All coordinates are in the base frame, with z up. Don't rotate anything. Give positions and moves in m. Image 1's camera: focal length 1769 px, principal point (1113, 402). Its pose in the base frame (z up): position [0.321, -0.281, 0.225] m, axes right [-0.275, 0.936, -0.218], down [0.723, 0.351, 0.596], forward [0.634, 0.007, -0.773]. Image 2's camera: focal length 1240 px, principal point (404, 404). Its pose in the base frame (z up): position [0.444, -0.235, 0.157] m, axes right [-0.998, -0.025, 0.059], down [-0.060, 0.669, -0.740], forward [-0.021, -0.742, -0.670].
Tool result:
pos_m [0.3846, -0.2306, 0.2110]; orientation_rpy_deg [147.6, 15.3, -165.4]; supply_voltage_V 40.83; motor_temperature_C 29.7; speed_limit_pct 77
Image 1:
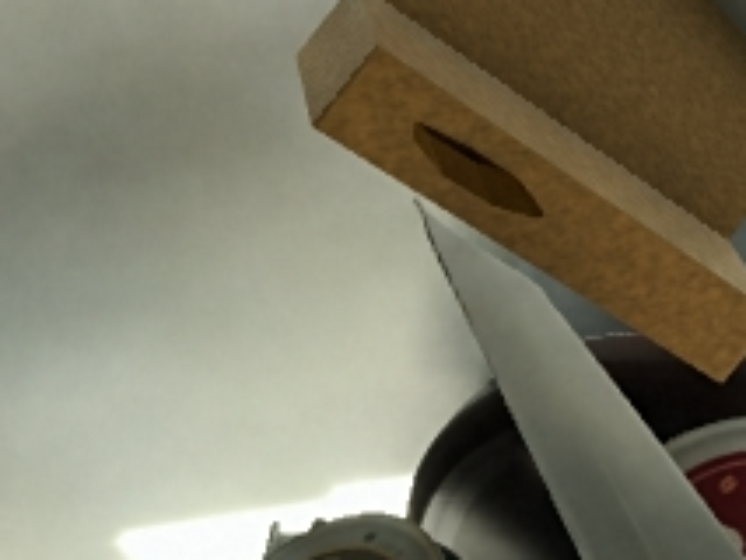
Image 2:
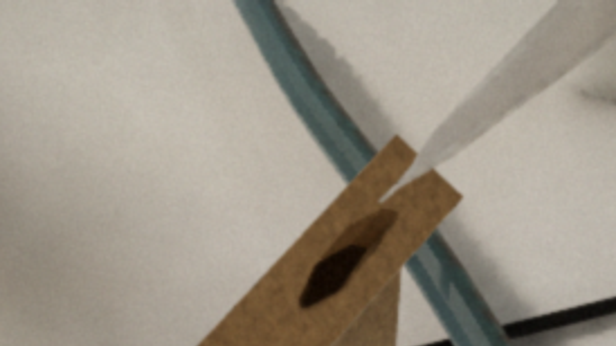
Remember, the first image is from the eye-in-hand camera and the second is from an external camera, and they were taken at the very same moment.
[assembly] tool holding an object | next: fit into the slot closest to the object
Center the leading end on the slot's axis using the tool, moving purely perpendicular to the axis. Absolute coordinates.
[0.3860, -0.2275, 0.2093]
